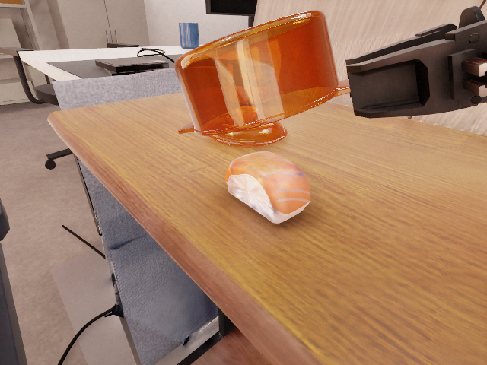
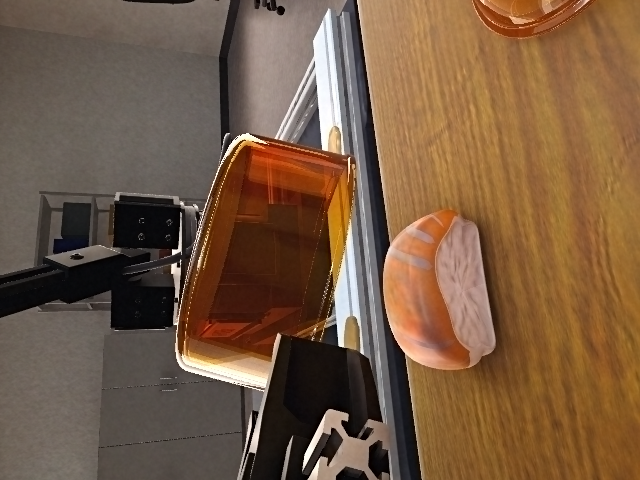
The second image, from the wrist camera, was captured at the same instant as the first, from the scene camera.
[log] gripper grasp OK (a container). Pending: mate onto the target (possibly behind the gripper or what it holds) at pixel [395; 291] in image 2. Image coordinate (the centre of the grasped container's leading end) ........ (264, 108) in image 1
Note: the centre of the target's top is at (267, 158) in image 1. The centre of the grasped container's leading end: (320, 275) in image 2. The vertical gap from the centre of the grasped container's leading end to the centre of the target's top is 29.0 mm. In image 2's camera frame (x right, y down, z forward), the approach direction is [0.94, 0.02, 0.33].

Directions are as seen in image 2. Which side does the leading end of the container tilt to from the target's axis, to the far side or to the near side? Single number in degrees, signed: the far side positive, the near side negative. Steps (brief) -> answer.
If it were straight, the container would be seen about 71° from end-on
It's seen about 84° from end-on
Its back end leans 84 - 71 = 13° to the far side, so its leading end points to the near side
Final answer: -13
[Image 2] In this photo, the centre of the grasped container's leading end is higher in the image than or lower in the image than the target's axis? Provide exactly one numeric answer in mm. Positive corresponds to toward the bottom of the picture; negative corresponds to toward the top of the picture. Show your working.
Leading end at (320, 275), target at (395, 291)
Gap along the axis ≈ 29.0 mm
Pushed straight on, it lands at (394, 274)
Its miss has a component of 16.7 px toward the top of the picture
Scale that way ≈ 2.73 px/mm
Offset = 16.7 / 2.73 = 6.1 mm
Final answer: -6.1
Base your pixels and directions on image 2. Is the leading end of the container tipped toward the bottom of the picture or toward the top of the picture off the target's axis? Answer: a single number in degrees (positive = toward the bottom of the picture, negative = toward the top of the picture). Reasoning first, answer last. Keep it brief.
Leading end at (320, 275)
30 mm back along its center line: (236, 254)
If it were straight, that would be at (234, 275)
The difference has a component of 22.0 px toward the top of the picture
At about 2.99 px/mm, that's 22.0 / 2.99 = 7.4 mm
Its back end leans asin(7.4 / 30) = 14° that way, so its leading end points toward the bottom of the picture
Final answer: 14
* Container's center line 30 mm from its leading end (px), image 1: (250, 54)
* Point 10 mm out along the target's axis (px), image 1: (268, 143)
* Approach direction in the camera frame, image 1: [-0.01, 0.87, 0.50]
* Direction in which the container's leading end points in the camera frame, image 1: [0.29, 0.88, 0.37]
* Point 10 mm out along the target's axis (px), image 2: (370, 292)
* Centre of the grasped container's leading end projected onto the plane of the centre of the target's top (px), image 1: (262, 154)
